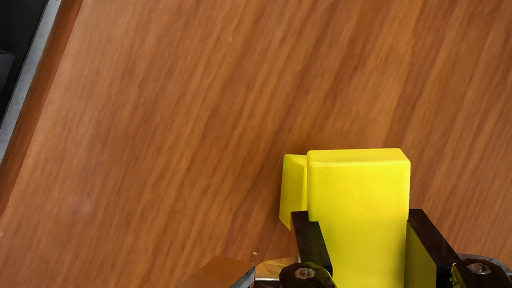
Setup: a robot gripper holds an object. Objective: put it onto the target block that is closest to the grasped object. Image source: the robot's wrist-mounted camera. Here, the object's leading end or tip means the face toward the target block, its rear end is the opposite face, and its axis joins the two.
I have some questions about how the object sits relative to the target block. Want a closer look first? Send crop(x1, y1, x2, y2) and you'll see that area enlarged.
crop(210, 68, 430, 288)
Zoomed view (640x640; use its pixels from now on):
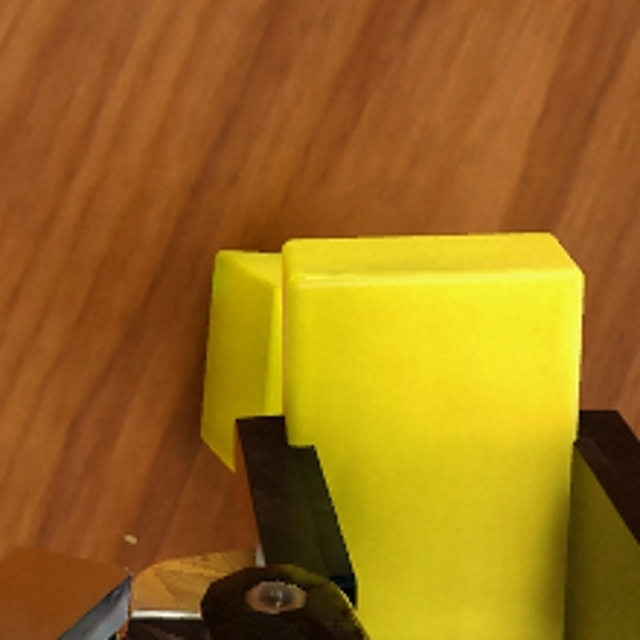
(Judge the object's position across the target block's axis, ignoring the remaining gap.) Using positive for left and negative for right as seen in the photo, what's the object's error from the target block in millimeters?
+8.2 mm
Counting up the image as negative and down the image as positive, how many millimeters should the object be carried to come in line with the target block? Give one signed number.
-1.8 mm
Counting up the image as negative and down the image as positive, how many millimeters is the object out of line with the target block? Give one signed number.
+1.8 mm
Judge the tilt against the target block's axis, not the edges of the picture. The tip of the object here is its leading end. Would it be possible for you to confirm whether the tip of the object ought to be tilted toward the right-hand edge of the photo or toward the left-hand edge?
It ought to be tilted toward the left-hand edge.
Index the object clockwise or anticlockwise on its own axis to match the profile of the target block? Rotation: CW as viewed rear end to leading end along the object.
Clockwise
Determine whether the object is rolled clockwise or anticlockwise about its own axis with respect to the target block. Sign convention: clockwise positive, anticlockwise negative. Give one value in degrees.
-8
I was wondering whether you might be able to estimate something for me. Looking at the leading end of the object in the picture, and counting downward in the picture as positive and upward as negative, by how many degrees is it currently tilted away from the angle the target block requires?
-6°
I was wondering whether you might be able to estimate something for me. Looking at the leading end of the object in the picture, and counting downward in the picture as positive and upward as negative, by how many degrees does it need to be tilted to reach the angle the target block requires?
+6°
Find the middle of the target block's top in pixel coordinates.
(368, 399)
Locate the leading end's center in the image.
(412, 500)
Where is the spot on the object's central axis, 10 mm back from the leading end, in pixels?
(429, 539)
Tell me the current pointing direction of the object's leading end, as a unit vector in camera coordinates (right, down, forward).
[-0.01, -0.24, 0.97]
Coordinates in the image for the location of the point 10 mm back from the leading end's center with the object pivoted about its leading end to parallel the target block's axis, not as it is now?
(449, 529)
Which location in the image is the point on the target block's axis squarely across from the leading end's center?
(482, 479)
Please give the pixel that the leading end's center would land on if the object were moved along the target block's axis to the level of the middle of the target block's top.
(309, 415)
